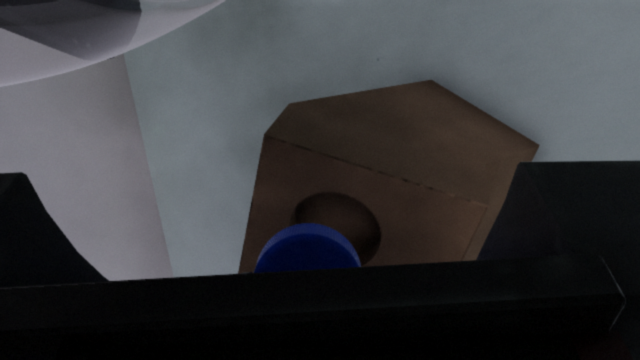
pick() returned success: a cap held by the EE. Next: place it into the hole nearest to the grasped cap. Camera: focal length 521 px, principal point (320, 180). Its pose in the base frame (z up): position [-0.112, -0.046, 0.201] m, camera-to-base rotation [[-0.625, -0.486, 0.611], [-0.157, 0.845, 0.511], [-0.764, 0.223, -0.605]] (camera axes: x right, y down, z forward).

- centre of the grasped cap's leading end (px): (308, 274)
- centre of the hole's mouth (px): (334, 232)
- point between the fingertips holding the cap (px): (308, 255)
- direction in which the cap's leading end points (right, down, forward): [0.01, -0.13, 0.99]
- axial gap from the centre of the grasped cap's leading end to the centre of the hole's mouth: 34.3 mm
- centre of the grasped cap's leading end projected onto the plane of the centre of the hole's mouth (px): (333, 212)
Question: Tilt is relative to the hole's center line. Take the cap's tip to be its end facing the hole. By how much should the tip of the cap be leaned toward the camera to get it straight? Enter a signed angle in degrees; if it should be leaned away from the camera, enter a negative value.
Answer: 24°
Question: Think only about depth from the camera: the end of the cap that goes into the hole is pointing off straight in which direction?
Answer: Away from the camera
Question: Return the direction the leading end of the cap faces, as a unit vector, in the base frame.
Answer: [0.67, 0.39, -0.64]
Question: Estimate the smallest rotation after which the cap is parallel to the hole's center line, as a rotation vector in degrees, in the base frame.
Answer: [-18, 9, -14]
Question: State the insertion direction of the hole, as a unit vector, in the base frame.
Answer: [0.60, 0.00, -0.80]
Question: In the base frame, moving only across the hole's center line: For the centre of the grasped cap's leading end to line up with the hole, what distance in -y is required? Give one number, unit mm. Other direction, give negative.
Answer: -8.3
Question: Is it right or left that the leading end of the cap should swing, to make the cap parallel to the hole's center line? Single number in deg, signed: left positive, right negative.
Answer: -5
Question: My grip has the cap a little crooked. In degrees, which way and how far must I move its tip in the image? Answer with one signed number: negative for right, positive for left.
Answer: -5°
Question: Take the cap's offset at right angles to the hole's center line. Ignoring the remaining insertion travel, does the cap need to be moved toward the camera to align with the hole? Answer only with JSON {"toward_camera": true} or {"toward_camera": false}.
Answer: {"toward_camera": false}
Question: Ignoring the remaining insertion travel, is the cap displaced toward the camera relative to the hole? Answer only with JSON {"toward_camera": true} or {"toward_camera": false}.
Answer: {"toward_camera": true}
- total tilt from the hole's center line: 25 degrees
